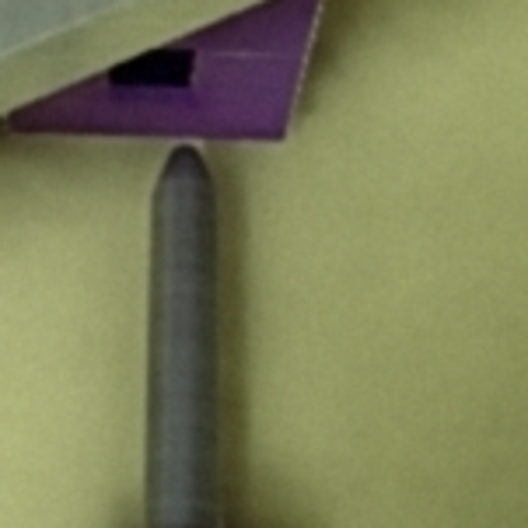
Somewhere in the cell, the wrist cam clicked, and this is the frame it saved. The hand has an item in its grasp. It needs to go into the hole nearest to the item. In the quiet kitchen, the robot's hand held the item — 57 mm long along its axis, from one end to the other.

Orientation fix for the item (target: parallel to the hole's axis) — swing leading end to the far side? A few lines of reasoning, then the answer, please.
If it were straight, the item would be seen about 63° from end-on
It's seen about 65° from end-on
Its rear end leans 65 - 63 = 2° to the far side, so its leading end points to the near side
Answer: Yes

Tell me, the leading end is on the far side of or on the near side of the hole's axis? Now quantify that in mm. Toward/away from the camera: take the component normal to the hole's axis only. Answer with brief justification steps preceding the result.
Leading end at (185, 147), hole at (152, 73)
Gap along the axis ≈ 5.1 mm
Pushed straight in, it lands at (185, 85)
Its miss has a component of 11.9 px to the far side
Scale that way ≈ 6.76 px/mm
Offset = 11.9 / 6.76 = 1.8 mm
Answer: 1.8 mm to the far side

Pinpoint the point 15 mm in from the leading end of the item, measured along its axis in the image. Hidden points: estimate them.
(183, 349)

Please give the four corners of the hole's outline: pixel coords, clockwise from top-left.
(109, 49), (196, 52), (192, 95), (110, 93)

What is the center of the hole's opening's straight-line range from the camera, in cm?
10.8 cm

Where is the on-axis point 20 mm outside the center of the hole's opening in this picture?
(145, 335)

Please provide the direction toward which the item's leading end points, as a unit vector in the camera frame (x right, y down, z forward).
[0.01, -0.87, 0.49]

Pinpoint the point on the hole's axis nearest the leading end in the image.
(150, 135)
